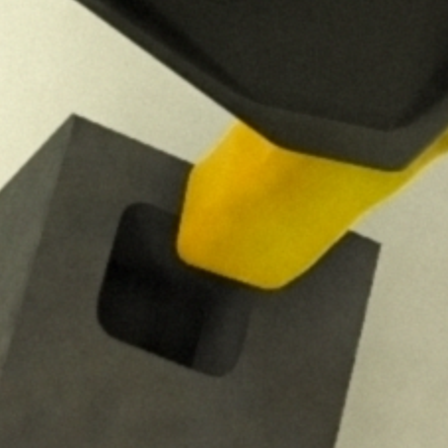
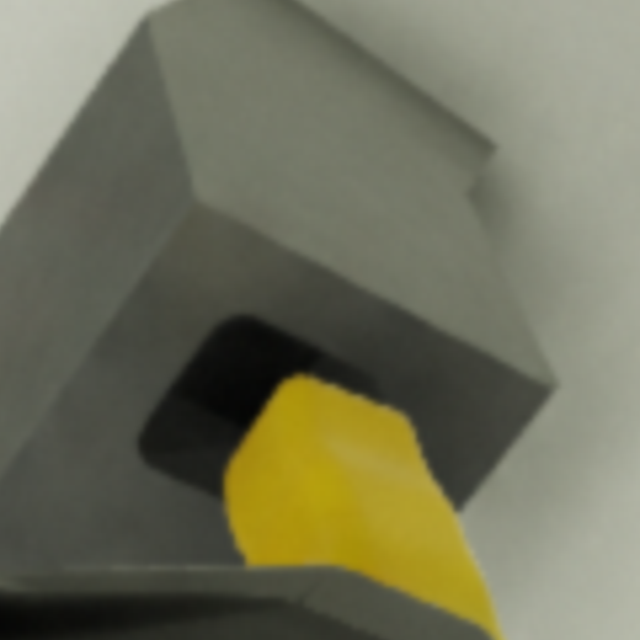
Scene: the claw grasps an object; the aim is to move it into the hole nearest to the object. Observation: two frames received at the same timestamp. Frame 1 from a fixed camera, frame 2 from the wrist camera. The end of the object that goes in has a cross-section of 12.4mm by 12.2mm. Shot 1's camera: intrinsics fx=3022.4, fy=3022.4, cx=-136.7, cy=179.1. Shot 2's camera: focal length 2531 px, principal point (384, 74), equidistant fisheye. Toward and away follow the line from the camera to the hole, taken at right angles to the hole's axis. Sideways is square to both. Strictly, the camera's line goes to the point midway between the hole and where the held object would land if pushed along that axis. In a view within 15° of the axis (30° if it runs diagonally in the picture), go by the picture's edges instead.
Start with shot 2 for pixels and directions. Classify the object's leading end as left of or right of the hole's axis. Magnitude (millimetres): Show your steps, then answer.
Leading end at (312, 437), hole at (259, 421)
Gap along the axis ≈ 7.2 mm
Pushed straight in, it lands at (297, 388)
Its miss has a component of 45.6 px right
Scale that way ≈ 12.71 px/mm
Offset = 45.6 / 12.71 = 3.6 mm
Answer: Right, 3.6 mm

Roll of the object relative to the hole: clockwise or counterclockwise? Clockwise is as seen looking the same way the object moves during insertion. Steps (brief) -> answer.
Across its leading end, its midline runs from (279, 490) to (346, 382)
Matched to the hole, that would run from (274, 488) to (351, 385)
So it's rolled about 5° counterclockwise
Answer: Counterclockwise

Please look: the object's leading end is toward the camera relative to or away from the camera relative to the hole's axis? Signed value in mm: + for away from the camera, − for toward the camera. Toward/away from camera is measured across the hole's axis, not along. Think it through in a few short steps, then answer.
Shot 2: leading end at (312, 437), hole at (259, 421)
Shot 1: leading end at (226, 234), hole at (179, 289)
Let g be the gap along the axis, d the offset away from shot 2's camera, and s the offset to the right in shot 2
s ≈ 3.6 mm
In shot 2 it looks 2.3 mm out along the axis: 0.55 g + 0.84 d - 0.01 s = 2.3
In shot 1 it looks -1.2 mm across the axis (down is positive): 0.98 d + 0.19 s = -1.2
Solving: g = 7.2 mm, d = -1.9 mm
Answer: -1.9

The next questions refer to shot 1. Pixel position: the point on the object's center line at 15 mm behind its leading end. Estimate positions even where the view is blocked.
(294, 177)

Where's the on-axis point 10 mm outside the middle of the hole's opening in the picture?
(220, 254)

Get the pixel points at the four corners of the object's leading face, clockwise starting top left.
(183, 169), (283, 203), (269, 298), (168, 264)

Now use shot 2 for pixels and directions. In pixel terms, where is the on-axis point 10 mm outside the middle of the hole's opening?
(279, 490)

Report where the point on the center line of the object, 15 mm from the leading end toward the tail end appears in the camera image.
(351, 549)

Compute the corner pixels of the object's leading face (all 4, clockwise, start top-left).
(284, 358), (407, 406), (340, 512), (217, 467)

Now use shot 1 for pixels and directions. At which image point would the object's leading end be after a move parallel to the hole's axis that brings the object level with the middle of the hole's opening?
(197, 259)

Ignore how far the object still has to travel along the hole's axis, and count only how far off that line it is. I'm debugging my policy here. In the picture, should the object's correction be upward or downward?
Downward

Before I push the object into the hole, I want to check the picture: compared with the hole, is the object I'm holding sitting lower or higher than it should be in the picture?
higher

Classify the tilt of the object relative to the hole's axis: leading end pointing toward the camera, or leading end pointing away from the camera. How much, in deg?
Toward, 1°
